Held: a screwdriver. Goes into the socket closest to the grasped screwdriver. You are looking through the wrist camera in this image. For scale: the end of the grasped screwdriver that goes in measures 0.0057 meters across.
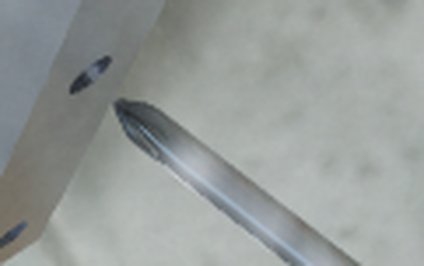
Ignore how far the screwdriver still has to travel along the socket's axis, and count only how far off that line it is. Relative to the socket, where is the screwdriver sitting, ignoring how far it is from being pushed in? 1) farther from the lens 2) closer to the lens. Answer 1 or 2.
1
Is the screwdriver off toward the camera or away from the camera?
away from the camera
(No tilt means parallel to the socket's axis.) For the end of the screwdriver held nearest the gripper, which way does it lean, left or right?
right
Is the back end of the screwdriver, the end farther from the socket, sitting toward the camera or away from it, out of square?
Toward the camera
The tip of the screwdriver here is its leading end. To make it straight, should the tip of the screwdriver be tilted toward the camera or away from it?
The tip should be tilted 22° toward the camera.
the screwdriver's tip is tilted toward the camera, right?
no
